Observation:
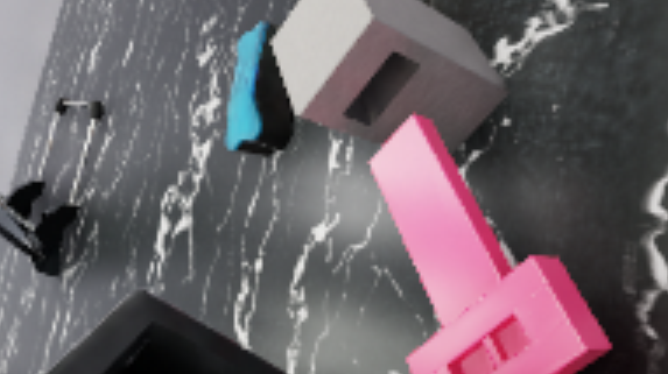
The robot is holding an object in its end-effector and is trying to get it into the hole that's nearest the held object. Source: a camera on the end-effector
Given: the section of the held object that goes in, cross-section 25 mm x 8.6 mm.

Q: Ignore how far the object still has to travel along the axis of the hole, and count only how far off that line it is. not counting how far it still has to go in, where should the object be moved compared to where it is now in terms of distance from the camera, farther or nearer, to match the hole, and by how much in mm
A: nearer, 9.4 mm

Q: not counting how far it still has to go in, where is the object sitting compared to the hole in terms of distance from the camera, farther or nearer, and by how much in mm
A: farther, 9.4 mm

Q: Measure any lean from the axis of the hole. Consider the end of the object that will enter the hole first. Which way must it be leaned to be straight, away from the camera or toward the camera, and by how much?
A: Away from the camera, 5.1°

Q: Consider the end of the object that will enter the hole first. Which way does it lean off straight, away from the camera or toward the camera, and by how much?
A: Toward the camera, 5.1°
